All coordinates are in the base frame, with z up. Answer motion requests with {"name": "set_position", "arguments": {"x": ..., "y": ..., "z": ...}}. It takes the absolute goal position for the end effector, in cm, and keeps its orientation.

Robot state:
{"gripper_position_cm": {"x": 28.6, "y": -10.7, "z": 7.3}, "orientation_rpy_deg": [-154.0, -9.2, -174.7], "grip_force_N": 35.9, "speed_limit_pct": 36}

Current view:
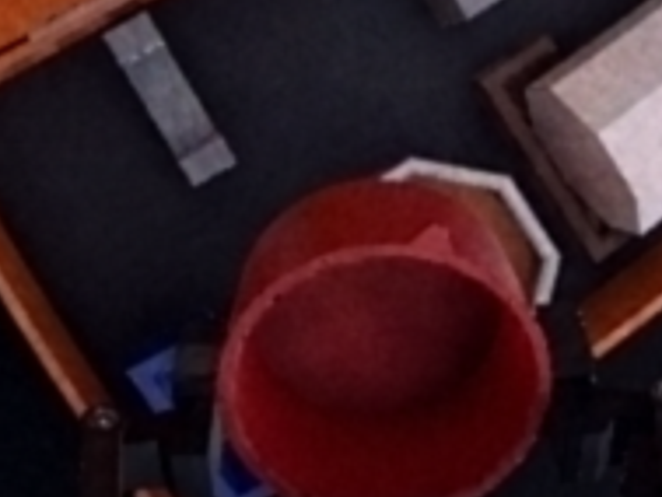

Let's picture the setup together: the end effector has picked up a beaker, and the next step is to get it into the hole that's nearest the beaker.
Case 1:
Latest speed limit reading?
36%
